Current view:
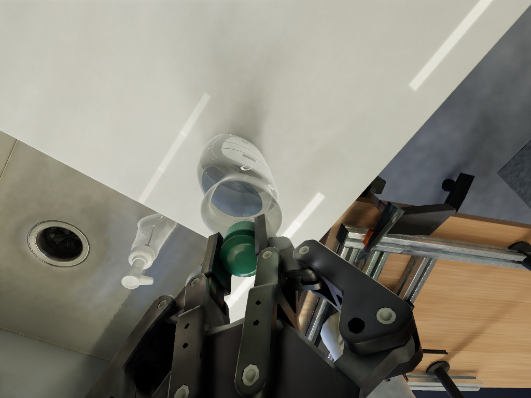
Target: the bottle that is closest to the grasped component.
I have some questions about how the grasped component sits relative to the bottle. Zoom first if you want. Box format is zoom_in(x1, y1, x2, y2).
zoom_in(180, 200, 280, 300)
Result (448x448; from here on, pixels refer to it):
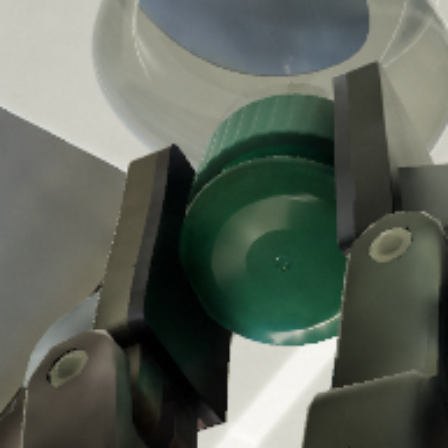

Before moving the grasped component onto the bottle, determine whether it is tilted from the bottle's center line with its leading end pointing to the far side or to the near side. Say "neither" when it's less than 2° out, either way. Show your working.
Leading end at (297,184)
20 mm back along its center line: (284,255)
If it were straight, that would be at (308,266)
The difference has a component of 13.1 px to the near side
At about 6.09 px/mm, that's 13.1 / 6.09 = 2.2 mm
Its rear end leans asin(2.2 / 20) = 6° that way, so its leading end points to the far side
Answer: far side

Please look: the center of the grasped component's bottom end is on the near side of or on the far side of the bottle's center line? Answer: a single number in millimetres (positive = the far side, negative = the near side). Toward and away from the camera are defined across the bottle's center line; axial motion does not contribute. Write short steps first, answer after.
Leading end at (297,184), bottle at (289,146)
Gap along the axis ≈ 14.3 mm
Pushed straight on, it lands at (291,134)
Its miss has a component of 10.8 px to the near side
Scale that way ≈ 5.37 px/mm
Offset = 10.8 / 5.37 = 2.0 mm
Answer: -2.0
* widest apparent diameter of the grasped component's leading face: 200 px
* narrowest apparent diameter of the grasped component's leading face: 177 px
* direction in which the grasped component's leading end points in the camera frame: [0.03, -0.33, 0.94]
